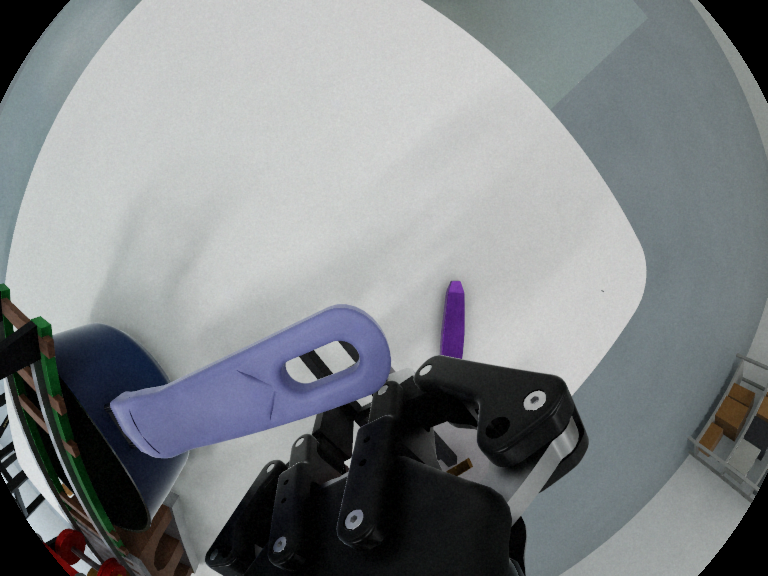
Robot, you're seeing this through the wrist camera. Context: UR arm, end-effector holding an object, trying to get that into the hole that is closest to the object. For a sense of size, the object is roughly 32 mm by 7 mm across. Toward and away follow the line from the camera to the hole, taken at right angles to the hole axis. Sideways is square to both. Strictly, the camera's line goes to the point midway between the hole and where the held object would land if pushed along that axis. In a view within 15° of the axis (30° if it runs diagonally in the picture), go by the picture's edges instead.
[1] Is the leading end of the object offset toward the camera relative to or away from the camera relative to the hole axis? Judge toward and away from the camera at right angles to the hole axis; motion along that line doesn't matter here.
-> Away
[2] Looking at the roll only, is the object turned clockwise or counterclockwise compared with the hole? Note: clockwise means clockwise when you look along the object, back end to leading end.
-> Clockwise
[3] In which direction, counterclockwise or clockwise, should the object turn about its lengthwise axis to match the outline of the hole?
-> Counterclockwise
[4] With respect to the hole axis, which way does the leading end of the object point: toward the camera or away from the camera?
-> Toward
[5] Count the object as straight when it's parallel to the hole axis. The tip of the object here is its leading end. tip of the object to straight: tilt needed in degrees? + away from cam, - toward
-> +5°
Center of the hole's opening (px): (445, 477)
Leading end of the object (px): (434, 468)
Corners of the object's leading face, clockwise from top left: (414, 471), (457, 456), (457, 464), (412, 479)
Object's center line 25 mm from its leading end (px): (411, 444)
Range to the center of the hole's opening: 19.2 cm
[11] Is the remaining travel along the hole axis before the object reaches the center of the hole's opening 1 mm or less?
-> No
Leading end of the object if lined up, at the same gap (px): (440, 473)
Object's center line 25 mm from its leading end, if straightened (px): (412, 447)
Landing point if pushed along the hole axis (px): (439, 472)
